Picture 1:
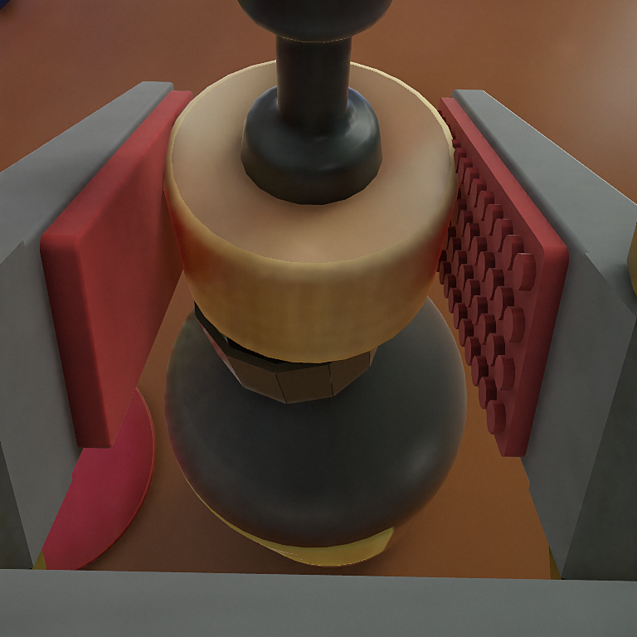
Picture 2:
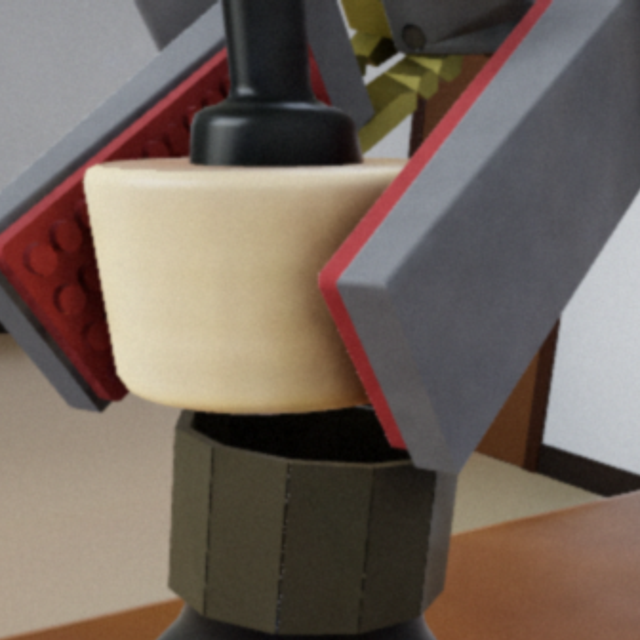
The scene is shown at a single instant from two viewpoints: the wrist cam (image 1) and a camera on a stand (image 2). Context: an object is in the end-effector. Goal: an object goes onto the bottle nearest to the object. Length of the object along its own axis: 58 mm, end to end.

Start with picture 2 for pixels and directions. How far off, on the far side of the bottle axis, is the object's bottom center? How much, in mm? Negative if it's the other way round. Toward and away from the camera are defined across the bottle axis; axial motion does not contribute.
+2.0
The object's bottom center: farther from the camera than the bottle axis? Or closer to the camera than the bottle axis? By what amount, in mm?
2.0 mm farther
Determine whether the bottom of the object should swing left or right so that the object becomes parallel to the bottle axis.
left
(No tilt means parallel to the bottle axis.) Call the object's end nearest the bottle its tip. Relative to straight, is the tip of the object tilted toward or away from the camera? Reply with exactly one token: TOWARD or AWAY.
AWAY
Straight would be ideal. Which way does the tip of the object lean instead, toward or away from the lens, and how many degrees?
Away from the lens, 6°
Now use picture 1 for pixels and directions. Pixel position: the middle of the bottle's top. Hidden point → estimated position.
(288, 278)
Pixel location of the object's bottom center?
(309, 257)
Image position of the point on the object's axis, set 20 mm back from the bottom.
(311, 163)
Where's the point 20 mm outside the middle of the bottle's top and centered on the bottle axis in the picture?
(273, 214)
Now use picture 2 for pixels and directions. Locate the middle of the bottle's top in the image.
(324, 428)
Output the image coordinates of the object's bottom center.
(299, 366)
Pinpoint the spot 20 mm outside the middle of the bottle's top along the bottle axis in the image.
(339, 251)
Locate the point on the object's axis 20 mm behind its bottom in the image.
(281, 184)
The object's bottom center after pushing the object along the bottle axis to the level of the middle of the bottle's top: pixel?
(294, 421)
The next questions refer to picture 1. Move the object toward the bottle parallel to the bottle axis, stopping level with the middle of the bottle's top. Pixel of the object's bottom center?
(312, 276)
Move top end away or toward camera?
toward
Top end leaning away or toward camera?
away
